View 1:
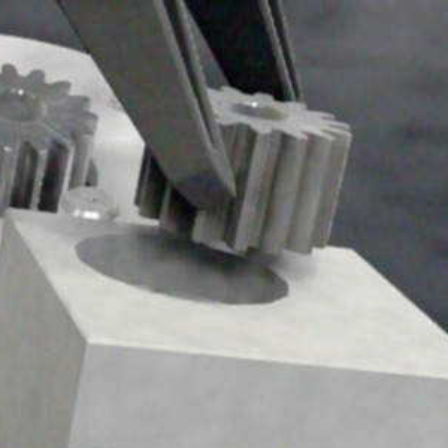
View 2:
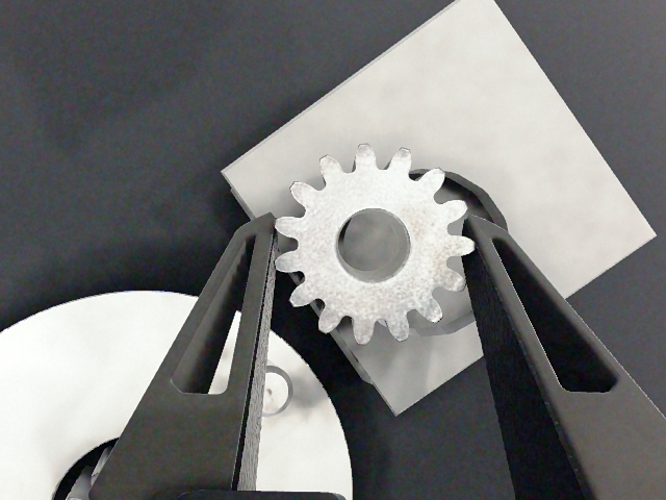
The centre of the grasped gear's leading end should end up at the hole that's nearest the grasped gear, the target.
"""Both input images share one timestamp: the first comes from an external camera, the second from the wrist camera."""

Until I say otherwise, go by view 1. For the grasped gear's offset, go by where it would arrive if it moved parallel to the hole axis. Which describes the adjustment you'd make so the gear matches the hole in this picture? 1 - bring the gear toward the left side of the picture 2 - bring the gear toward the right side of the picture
1

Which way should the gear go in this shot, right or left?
It should go left.

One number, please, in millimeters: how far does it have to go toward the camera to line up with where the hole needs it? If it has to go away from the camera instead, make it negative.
+15 mm

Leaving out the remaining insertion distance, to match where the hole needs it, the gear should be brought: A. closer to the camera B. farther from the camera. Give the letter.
A
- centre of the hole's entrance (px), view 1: [182, 268]
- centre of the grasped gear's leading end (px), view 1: [230, 224]
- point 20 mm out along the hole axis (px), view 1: [200, 175]
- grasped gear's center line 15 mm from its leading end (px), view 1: [244, 156]
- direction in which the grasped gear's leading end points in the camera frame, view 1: [-0.19, 0.92, 0.35]
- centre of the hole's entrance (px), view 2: [427, 253]
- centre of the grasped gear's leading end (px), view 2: [366, 242]
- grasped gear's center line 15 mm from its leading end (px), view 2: [370, 243]
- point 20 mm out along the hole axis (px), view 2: [441, 257]
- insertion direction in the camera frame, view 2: [0.02, -0.05, 1.00]
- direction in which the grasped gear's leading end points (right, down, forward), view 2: [0.01, -0.04, 1.00]
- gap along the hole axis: 0.008 m
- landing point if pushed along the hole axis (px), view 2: [365, 241]
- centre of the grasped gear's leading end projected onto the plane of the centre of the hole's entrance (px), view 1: [223, 257]

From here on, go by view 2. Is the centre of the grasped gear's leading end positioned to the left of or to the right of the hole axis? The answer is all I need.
left
